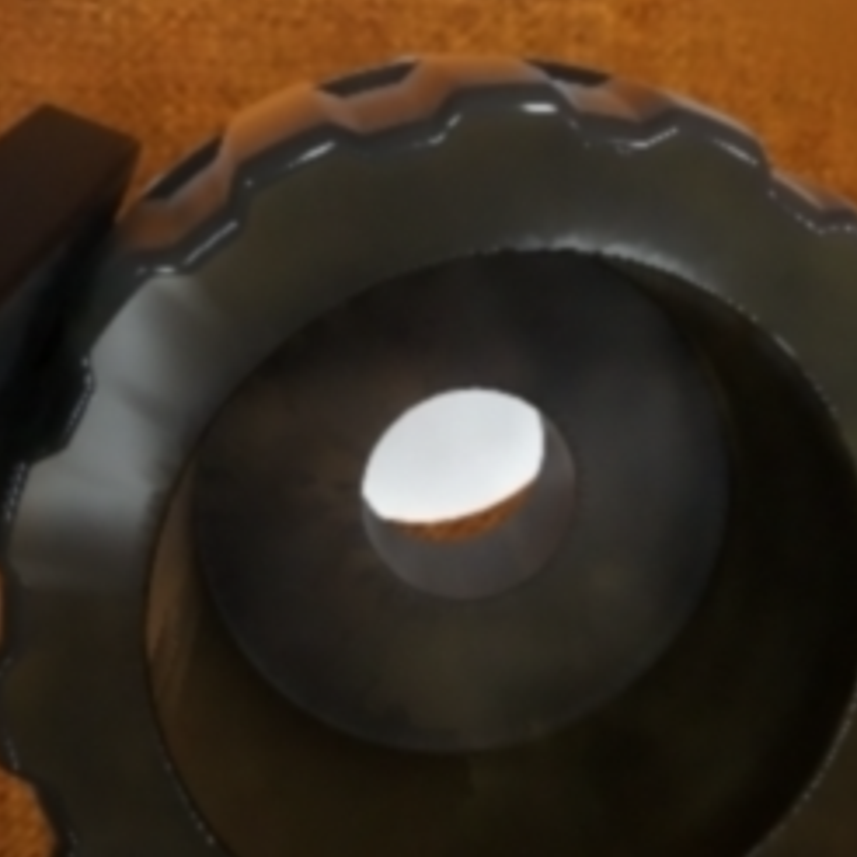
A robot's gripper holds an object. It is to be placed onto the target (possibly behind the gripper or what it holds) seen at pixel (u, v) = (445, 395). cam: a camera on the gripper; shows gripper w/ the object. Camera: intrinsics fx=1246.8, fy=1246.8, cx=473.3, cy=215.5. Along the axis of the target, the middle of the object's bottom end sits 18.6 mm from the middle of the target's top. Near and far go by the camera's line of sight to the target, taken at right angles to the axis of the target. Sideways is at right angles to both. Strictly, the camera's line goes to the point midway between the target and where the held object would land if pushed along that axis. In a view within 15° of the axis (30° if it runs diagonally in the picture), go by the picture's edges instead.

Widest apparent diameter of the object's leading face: 776 px
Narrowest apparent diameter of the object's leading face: 733 px

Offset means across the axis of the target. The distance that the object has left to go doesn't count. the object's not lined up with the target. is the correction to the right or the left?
to the right

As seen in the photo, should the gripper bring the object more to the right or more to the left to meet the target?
It should bring it more to the right.
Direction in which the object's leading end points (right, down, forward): [-0.16, -0.12, 0.98]

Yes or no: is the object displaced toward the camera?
Yes

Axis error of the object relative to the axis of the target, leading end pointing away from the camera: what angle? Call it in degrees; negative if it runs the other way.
+1
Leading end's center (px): (447, 444)
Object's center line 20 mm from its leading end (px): (490, 539)
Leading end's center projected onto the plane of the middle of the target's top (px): (418, 379)
